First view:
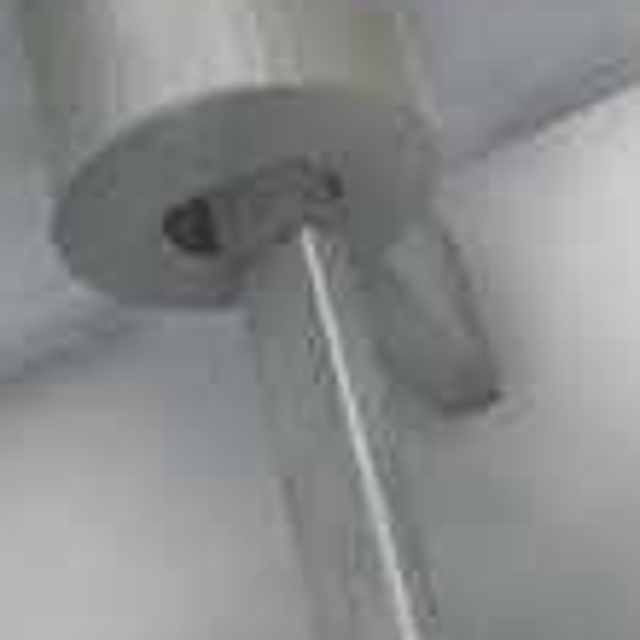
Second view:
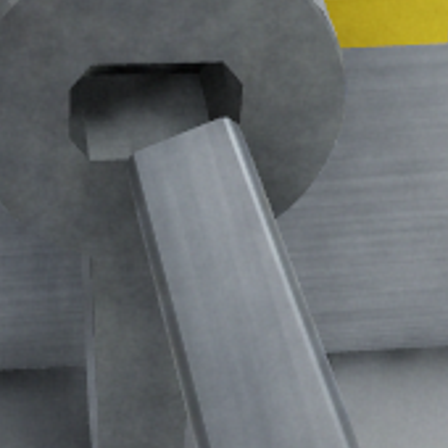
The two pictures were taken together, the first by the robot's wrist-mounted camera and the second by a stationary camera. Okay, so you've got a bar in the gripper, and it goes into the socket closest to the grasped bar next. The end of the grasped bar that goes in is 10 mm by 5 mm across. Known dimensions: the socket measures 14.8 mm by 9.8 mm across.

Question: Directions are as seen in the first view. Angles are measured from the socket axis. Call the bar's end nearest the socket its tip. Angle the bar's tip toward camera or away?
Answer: toward

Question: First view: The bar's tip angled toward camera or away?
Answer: away

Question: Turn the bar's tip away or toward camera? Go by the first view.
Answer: toward

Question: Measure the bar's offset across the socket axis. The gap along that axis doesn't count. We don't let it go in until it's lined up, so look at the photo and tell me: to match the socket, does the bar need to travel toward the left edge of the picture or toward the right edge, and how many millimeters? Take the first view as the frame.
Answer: Toward the left edge, 2.0 mm

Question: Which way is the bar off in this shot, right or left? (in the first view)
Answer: It's off to the right.

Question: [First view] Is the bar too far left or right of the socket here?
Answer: right

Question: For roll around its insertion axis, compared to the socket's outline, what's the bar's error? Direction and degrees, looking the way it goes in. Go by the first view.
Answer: Counterclockwise 22.1°
